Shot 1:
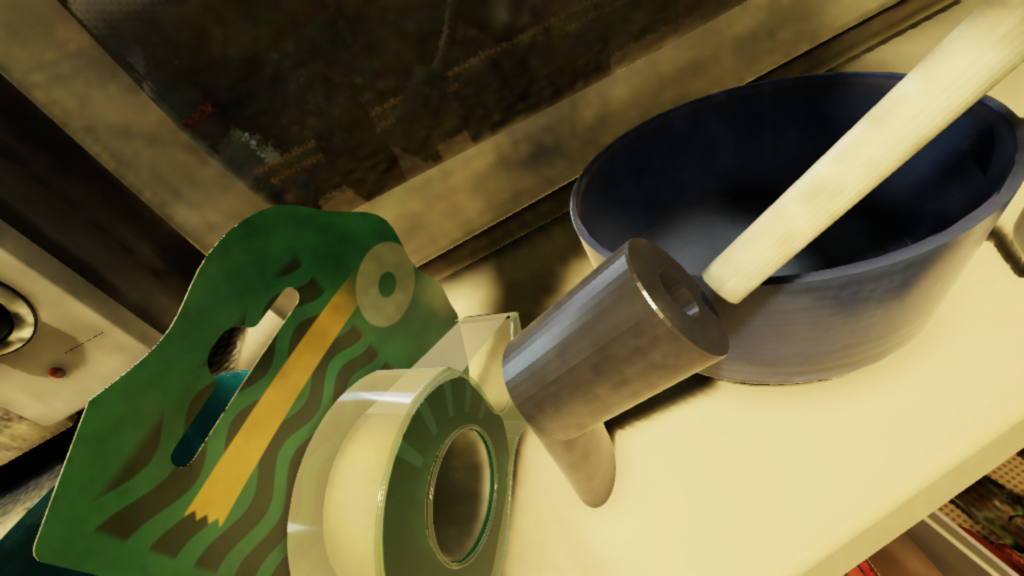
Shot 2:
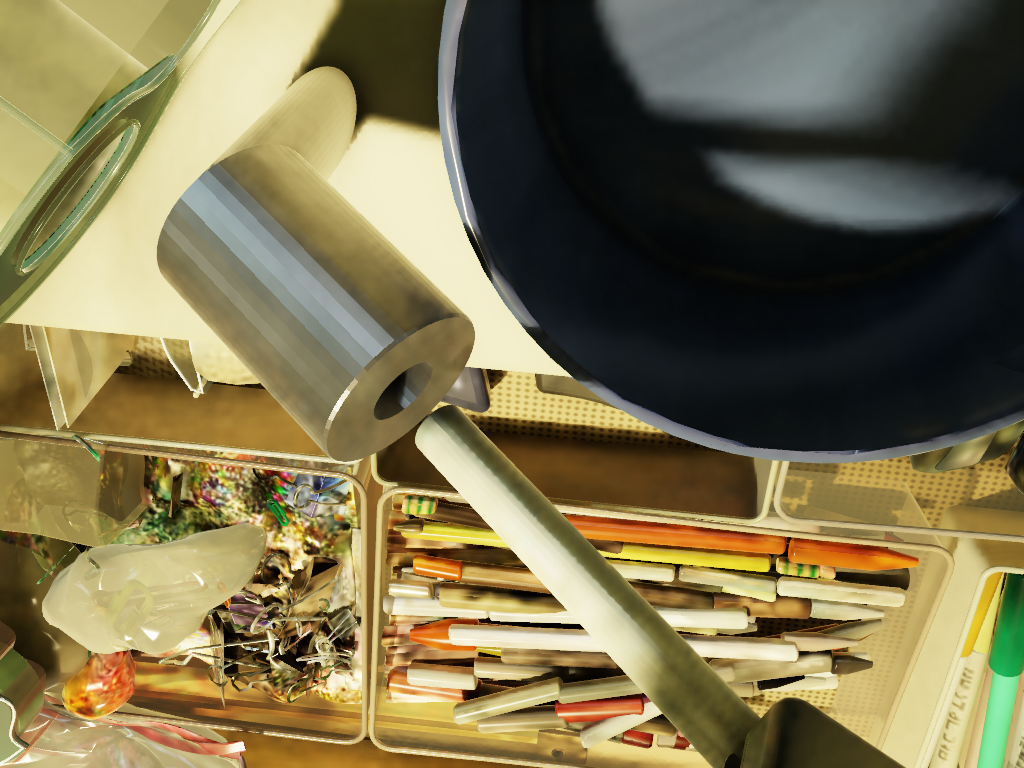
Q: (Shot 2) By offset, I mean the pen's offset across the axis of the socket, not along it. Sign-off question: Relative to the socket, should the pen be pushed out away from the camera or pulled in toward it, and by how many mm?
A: In toward the camera, 3 mm
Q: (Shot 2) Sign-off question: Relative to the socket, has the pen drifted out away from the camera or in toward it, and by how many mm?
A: Out away from the camera, 3 mm
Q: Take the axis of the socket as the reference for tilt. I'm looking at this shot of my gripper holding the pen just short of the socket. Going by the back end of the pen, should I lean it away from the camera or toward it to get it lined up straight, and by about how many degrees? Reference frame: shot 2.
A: Away from the camera, 9°
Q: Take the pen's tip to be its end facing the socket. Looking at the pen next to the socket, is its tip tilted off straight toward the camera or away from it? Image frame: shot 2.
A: Its tip is tilted off away from the camera.
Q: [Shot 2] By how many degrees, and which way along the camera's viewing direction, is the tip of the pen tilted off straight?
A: 9° away from the camera
